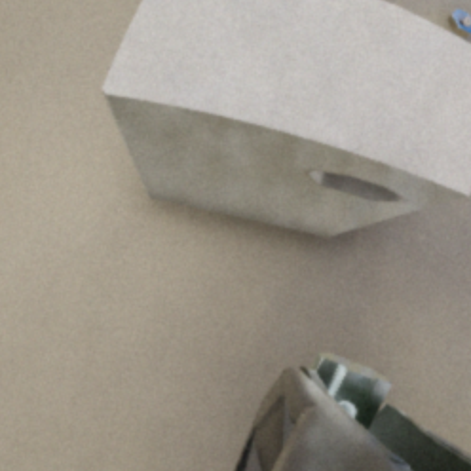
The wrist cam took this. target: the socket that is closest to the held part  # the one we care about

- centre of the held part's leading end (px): (355, 366)
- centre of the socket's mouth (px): (356, 187)
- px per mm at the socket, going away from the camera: 1.5
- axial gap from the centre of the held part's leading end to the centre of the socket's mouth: 36 mm
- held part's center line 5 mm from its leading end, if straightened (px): (351, 388)
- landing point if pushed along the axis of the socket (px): (384, 208)
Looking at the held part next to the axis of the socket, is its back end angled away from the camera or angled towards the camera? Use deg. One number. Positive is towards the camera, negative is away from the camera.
-5
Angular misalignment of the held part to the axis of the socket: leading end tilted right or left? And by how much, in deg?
15 degrees right
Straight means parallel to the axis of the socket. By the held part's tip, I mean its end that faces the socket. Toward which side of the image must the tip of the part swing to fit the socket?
Left
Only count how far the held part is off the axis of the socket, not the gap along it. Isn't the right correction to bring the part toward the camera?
Yes
